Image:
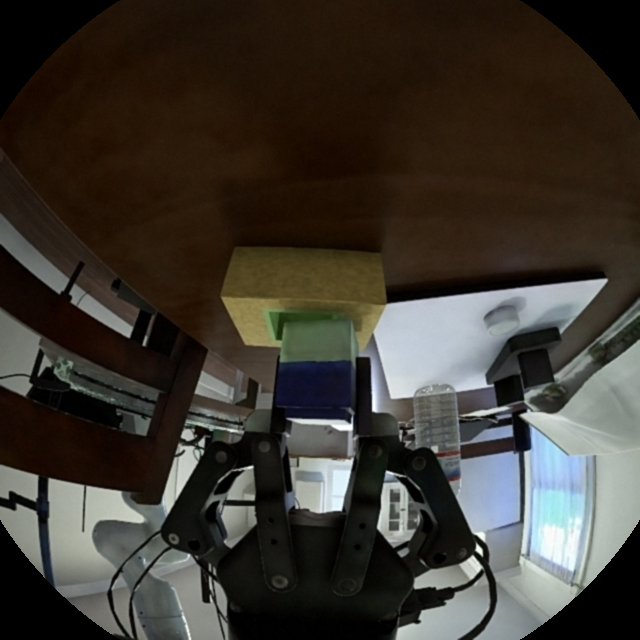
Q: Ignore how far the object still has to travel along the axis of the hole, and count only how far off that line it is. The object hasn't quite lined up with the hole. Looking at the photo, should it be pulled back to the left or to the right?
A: It should be pulled back to the left.
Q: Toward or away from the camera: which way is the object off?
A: Toward the camera
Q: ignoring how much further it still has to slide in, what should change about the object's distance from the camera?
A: make it farther
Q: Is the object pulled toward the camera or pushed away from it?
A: pulled
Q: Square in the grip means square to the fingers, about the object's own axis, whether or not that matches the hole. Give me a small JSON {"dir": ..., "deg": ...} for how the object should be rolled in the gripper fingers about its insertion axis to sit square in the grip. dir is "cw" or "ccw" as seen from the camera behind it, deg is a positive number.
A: {"dir": "cw", "deg": 12}
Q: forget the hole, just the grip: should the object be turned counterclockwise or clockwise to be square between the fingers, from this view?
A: clockwise
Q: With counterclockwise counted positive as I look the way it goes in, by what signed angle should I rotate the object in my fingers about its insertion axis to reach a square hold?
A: -12°
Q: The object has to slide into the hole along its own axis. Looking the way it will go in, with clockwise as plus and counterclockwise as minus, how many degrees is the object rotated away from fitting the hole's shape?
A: -16°
